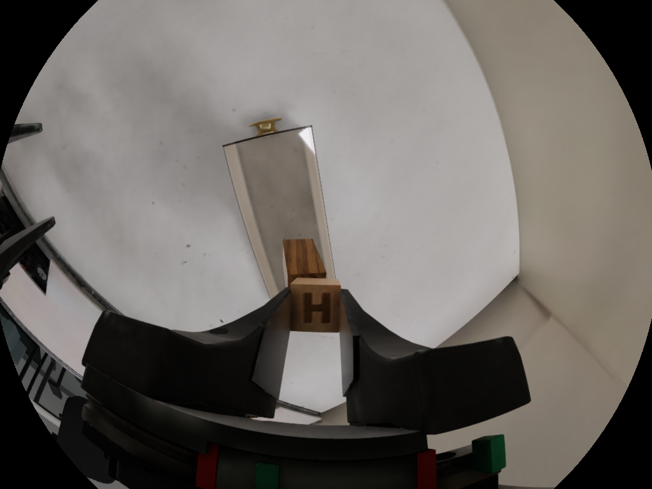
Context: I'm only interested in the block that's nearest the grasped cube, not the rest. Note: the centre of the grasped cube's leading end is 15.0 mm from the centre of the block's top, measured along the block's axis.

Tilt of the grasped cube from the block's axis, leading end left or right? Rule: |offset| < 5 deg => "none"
right

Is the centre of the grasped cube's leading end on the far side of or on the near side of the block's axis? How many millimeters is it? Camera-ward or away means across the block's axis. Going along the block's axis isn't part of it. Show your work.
Leading end at (317, 298), block at (306, 289)
Gap along the axis ≈ 15.0 mm
Pushed straight on, it lands at (313, 286)
Its miss has a component of 1.5 px to the near side
Scale that way ≈ 1.01 px/mm
Offset = 1.5 / 1.01 = 1.5 mm
Answer: 1.5 mm to the near side

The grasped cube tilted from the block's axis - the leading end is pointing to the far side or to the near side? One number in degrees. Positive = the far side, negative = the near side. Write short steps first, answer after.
If it were straight, the grasped cube would be seen about 42° from end-on
It's seen about 12° from end-on
Its back end leans 42 - 12 = 30° to the near side, so its leading end points to the far side
Answer: +30
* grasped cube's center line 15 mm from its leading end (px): (316, 303)
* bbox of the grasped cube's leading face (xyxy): [296, 277, 338, 318]
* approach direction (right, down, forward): [-0.22, -0.45, 0.86]
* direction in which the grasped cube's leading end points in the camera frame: [0.00, 0.02, 1.00]
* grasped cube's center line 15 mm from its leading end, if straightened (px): (321, 313)
